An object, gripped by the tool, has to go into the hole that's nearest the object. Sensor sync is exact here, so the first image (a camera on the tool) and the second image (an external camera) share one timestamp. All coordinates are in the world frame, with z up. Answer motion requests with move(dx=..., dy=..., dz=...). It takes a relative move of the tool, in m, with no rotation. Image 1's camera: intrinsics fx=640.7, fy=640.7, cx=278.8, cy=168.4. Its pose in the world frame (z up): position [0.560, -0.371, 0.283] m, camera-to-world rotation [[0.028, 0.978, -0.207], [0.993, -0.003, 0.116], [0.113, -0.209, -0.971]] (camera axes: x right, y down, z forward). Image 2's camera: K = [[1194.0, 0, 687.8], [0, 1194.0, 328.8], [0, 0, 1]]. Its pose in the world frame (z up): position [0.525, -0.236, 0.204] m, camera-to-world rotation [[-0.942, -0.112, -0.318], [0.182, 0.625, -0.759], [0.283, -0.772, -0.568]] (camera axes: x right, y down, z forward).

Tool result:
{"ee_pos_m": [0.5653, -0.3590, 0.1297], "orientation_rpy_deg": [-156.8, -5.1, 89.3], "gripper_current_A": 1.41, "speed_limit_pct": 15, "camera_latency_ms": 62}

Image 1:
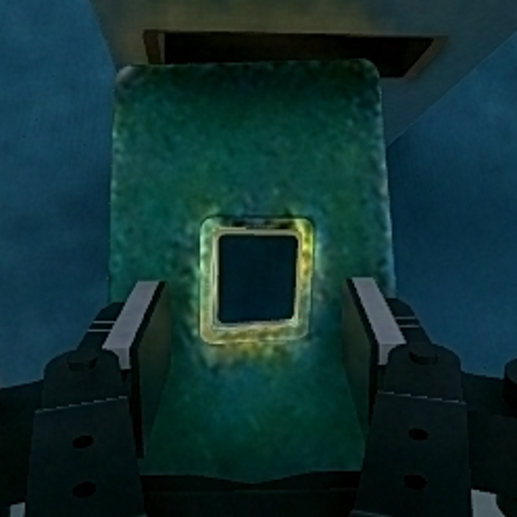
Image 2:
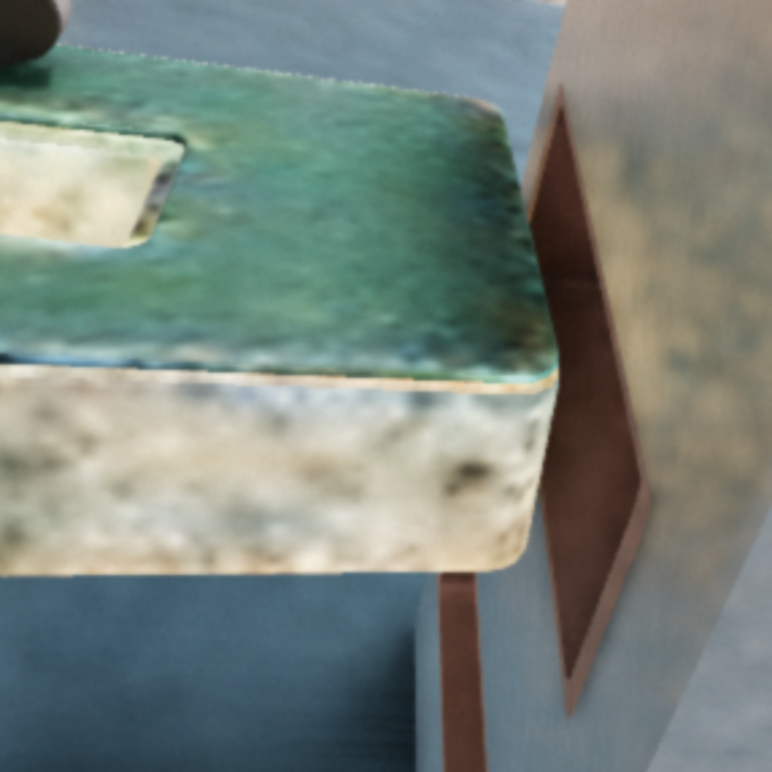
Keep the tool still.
move(dx=0.0000, dy=0.0000, dz=0.0000)
